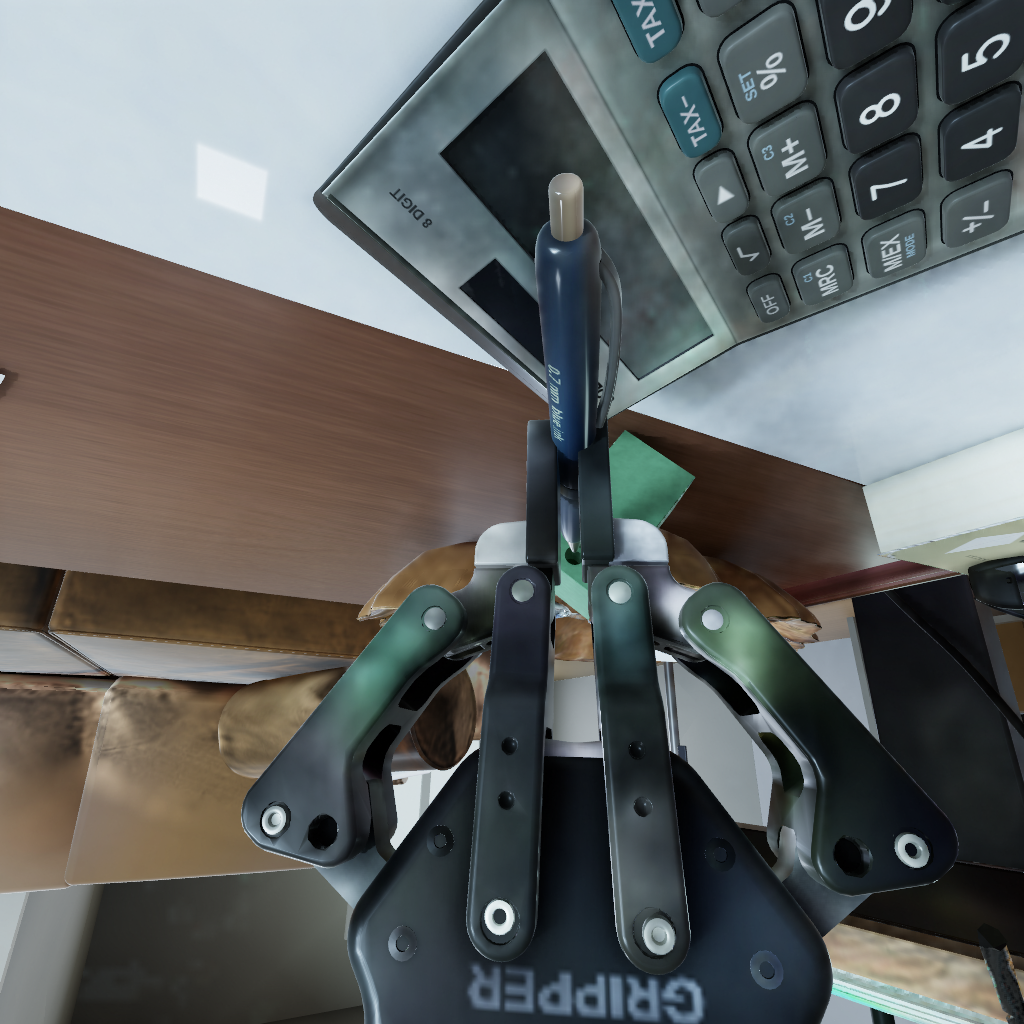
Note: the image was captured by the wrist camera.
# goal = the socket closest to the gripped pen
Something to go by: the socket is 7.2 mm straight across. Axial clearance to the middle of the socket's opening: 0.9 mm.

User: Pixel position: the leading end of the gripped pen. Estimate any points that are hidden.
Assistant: (574, 550)
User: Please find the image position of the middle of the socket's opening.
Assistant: (574, 555)
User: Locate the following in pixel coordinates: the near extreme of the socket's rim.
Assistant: (571, 564)
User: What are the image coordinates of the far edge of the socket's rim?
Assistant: (577, 546)
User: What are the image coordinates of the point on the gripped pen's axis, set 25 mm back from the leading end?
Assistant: (574, 523)
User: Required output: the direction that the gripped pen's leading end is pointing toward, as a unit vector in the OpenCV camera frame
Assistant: [0.10, 0.41, 0.90]
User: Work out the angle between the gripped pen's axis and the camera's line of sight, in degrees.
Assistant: 21
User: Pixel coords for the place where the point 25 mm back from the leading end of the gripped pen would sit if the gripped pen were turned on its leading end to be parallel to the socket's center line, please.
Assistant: (582, 526)
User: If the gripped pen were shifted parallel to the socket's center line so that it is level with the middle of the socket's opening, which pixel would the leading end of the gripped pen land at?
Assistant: (574, 551)
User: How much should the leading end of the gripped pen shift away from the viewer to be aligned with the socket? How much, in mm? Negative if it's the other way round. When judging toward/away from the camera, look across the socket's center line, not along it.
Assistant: -1.5
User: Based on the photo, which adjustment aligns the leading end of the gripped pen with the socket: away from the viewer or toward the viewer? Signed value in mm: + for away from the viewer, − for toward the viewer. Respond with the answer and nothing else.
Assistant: -1.5
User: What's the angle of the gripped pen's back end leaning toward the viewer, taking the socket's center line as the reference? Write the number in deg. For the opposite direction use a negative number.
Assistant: -1
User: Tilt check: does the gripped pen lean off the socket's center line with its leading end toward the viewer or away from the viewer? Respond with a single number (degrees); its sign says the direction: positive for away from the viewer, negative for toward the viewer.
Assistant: -1
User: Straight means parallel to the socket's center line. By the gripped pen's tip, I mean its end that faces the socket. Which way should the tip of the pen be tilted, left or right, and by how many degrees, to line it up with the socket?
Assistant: Left, 6 degrees
